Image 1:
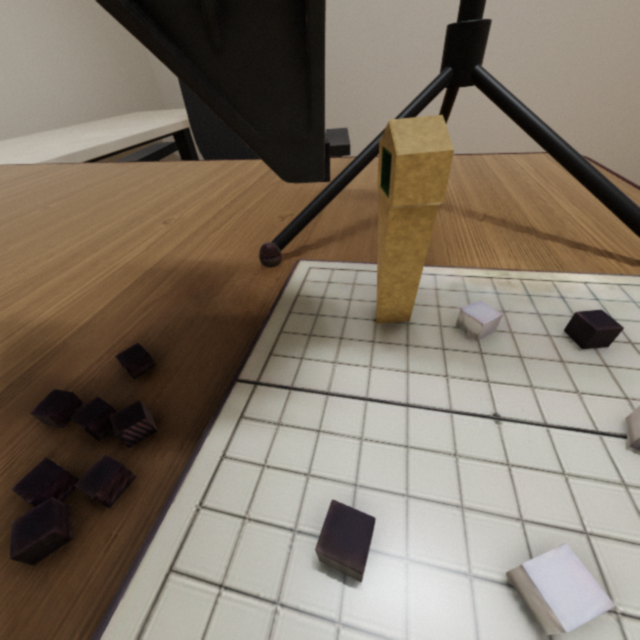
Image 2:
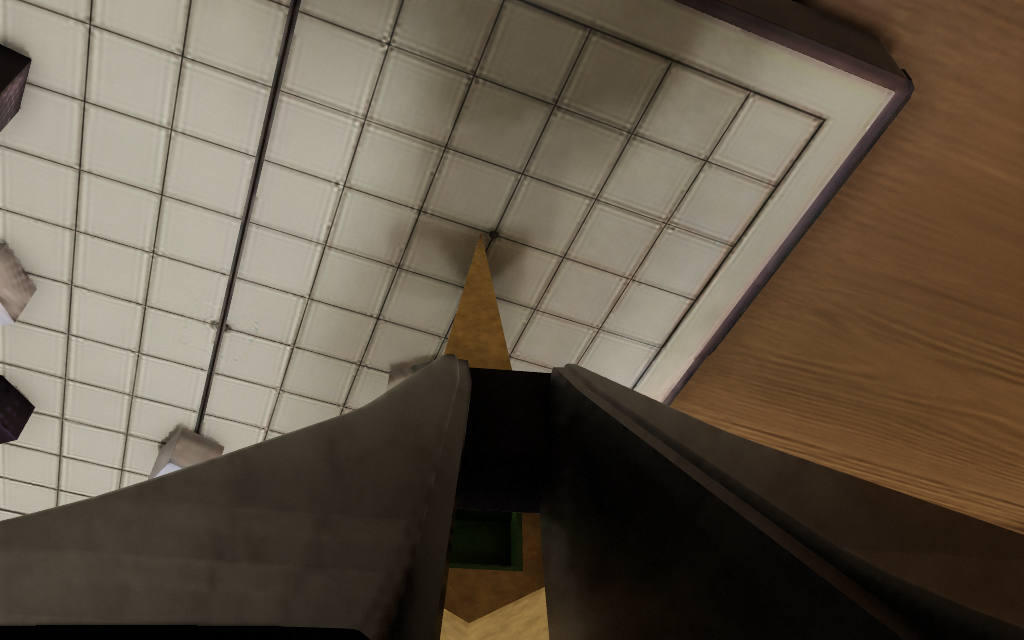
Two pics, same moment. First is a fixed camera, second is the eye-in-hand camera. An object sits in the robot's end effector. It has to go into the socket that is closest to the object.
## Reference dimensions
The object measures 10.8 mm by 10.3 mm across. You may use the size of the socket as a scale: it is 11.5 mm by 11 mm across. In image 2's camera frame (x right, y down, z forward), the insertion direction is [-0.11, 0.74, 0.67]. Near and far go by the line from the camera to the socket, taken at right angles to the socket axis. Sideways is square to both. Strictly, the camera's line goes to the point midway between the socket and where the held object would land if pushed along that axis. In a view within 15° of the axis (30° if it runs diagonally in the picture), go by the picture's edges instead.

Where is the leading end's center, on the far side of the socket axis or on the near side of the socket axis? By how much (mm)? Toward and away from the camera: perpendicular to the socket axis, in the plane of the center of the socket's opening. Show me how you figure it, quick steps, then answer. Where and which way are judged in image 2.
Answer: Image 2: leading end at (496, 471), socket at (472, 526)
Image 1: leading end at (329, 159), socket at (385, 171)
Let g be the gap along the axis, d the offset away from image 2's camera, and s the offset to the right in image 2
s ≈ 2.0 mm
In image 2 it looks 6.1 mm out along the axis: 0.57 g + 0.82 d - 0.01 s = 6.1
In image 1 it looks 17.1 mm out along the axis: 0.98 g + 0.08 d + 0.21 s = 17.1
Solving: g = 17.4 mm, d = -4.6 mm
Answer: Near side, 4.6 mm

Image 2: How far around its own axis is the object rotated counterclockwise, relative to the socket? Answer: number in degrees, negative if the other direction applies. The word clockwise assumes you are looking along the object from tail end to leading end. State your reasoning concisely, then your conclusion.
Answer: Across its leading end, its midline runs from (447, 468) to (544, 474)
Matched to the socket, that would run from (447, 468) to (544, 475)
So it's rolled about 0°
Answer: 0

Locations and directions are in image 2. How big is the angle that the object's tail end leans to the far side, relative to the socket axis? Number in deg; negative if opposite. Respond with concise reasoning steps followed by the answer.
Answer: If it were straight, the object would be seen about 38° from end-on
It's seen about 36° from end-on
Its tail end leans 38 - 36 = 2° to the near side, so its leading end points to the far side
Answer: -2
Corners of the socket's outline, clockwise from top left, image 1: (382, 148), (391, 156), (388, 195), (380, 185)
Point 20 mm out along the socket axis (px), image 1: (322, 177)
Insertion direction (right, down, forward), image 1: [1.00, -0.09, -0.01]
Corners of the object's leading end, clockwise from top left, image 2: (449, 431), (543, 437), (546, 514), (445, 508)
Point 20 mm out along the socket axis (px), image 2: (485, 423)
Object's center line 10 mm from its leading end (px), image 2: (506, 414)
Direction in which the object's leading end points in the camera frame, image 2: [-0.11, 0.71, 0.69]
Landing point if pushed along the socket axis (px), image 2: (483, 559)
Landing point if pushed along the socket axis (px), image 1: (385, 153)
